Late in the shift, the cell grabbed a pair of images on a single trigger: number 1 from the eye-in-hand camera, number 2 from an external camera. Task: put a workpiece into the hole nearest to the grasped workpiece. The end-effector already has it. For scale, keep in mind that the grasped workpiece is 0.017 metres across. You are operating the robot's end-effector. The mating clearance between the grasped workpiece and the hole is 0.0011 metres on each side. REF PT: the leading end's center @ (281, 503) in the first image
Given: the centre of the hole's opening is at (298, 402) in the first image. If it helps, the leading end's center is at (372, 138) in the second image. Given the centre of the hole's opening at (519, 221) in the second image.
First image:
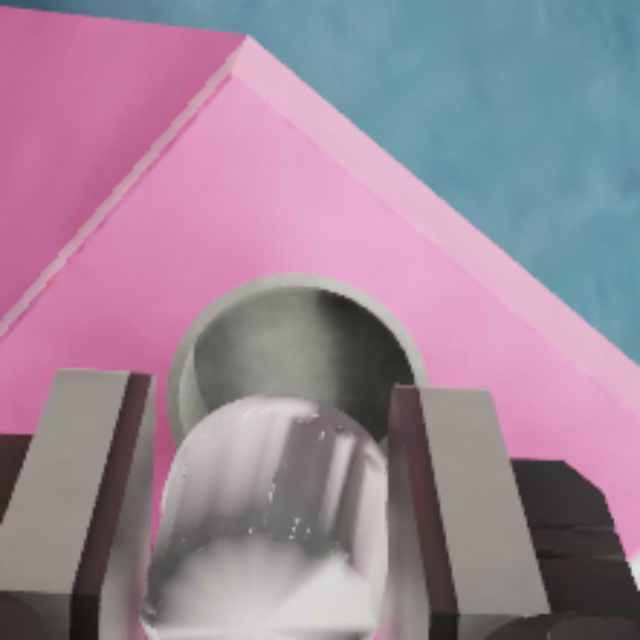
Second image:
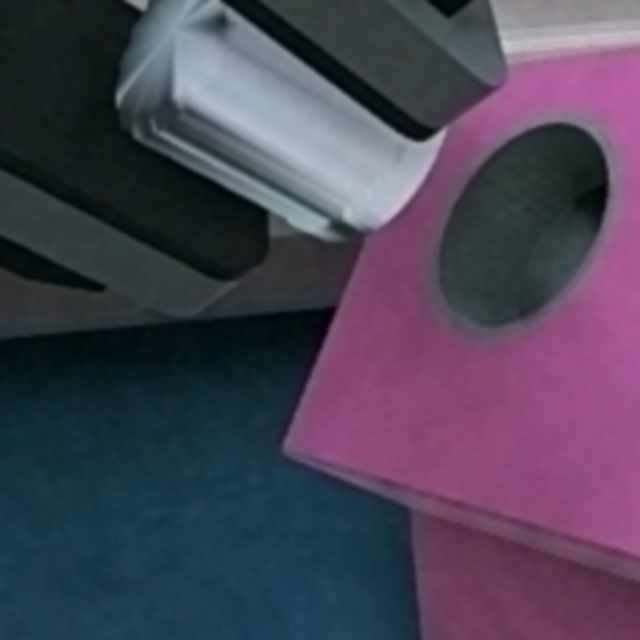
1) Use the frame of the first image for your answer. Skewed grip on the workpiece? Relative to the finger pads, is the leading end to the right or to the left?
right

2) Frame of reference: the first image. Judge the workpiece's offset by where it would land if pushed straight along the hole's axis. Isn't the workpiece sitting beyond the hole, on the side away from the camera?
Yes

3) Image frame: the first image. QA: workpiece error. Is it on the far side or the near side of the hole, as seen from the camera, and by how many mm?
Far side, 1.6 mm

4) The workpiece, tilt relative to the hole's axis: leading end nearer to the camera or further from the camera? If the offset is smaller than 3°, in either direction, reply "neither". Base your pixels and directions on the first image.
nearer

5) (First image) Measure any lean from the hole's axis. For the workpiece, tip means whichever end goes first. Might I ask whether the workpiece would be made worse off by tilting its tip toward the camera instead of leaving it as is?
Yes
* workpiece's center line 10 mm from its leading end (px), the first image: (268, 568)
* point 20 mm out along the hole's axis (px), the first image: (280, 496)
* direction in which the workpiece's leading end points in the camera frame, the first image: [0.09, -0.20, 0.98]
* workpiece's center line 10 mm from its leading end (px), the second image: (268, 80)
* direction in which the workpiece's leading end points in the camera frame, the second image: [0.70, 0.41, 0.59]
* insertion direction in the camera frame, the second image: [0.69, 0.47, 0.55]
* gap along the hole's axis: 17.3 mm
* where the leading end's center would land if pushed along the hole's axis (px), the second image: (521, 235)
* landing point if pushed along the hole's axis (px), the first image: (296, 420)

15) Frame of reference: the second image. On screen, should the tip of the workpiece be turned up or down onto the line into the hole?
down

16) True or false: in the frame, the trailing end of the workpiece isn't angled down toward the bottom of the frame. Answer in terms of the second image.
False
